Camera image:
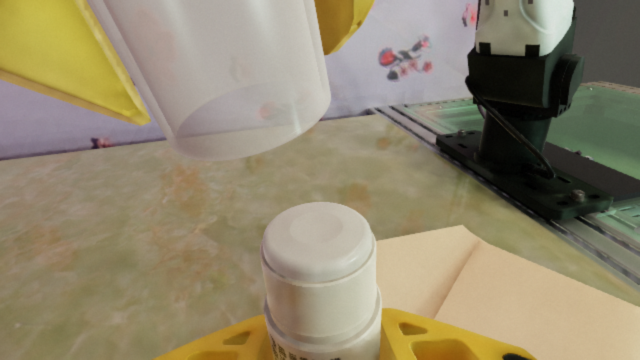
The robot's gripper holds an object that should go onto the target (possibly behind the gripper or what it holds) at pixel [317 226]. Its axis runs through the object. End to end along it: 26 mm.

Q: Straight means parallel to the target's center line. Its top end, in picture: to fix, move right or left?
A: right
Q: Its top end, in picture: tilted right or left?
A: left
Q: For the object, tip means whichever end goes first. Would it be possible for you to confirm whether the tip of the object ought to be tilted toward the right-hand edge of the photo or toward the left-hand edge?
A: It ought to be tilted toward the left-hand edge.
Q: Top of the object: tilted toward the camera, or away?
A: Toward
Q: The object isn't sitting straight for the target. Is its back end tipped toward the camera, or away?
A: Toward
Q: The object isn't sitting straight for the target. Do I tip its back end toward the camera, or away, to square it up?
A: Away
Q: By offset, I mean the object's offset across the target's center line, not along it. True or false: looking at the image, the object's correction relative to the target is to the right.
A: True
